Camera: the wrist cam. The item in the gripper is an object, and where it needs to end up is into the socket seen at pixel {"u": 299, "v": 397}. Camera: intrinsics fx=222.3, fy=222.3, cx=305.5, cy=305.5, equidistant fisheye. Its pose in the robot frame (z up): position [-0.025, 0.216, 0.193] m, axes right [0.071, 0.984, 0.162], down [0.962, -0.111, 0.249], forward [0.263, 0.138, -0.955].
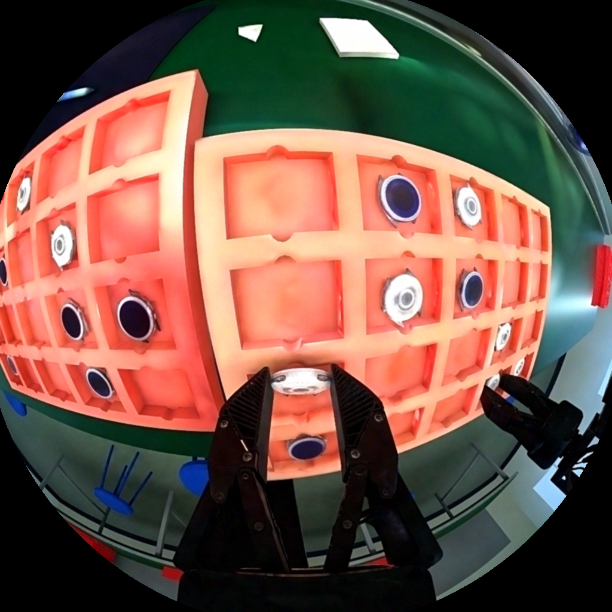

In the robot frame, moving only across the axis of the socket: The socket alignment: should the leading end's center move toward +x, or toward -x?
+x
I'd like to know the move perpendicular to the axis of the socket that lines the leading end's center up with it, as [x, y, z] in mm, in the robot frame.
[33.8, -1.3, 0.0]
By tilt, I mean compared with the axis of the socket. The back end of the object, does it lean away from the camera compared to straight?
Yes
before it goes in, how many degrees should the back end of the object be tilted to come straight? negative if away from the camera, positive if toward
+38°
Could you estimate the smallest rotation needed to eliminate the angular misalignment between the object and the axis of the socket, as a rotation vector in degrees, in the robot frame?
[-8, -39, 0]
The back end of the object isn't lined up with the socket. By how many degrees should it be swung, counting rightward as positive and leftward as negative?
+11°
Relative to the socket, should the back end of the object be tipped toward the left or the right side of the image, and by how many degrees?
Toward the right side, 11 degrees
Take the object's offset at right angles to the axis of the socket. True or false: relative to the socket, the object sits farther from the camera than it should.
False
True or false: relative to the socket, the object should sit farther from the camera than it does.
True
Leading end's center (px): (300, 376)
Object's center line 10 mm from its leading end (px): (301, 390)
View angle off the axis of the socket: 39°
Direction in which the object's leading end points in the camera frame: [-0.04, -0.80, 0.59]
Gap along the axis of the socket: 18.0 mm
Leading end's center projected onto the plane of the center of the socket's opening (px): (297, 364)
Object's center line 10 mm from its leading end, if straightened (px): (302, 384)
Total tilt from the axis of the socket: 39°
